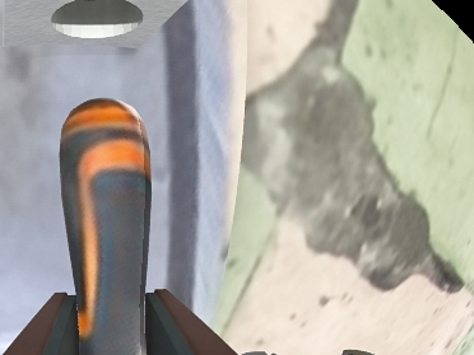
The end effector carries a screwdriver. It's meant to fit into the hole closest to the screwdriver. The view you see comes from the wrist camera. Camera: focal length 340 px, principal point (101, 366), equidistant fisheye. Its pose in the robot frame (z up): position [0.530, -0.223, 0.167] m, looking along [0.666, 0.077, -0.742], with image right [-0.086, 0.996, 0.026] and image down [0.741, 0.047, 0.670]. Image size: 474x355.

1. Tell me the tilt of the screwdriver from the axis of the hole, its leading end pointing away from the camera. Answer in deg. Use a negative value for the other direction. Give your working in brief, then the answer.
If it were straight, the screwdriver would be seen about 72° from end-on
It's seen about 64° from end-on
Its rear end leans 72 - 64 = 8° towards the camera, so its leading end points away from the camera
Answer: 8
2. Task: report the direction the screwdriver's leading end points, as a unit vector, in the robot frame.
[-0.91, -0.11, -0.40]
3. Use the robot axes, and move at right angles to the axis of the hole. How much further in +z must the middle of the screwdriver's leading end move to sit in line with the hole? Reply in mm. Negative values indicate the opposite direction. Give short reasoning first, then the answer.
Move right ≈ 0.3 mm, along [-0.15, 0.99, 0.03]
Move away from the camera ≈ -0.6 mm, along [0.26, 0.07, -0.96]
z: 0.3 × 0.03 + -0.6 × -0.96 = 0.6 mm
Answer: 0.6
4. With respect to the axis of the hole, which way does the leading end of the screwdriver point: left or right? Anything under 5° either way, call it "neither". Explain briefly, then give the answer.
Leading end at (102, 104)
50 mm back along its center line: (109, 252)
If it were straight, that would be at (110, 250)
The difference has a component of 1.6 px left
At about 3.14 px/mm, that's 1.6 / 3.14 = 0.5 mm
Its rear end leans asin(0.5 / 50) = 1° that way, so its leading end points right
Answer: neither
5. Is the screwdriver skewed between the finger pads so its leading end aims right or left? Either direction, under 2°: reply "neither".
neither
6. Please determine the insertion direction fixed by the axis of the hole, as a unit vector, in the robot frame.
[-0.95, -0.13, -0.27]
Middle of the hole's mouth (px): (97, 19)
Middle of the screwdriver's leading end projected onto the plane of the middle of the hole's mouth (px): (96, 20)
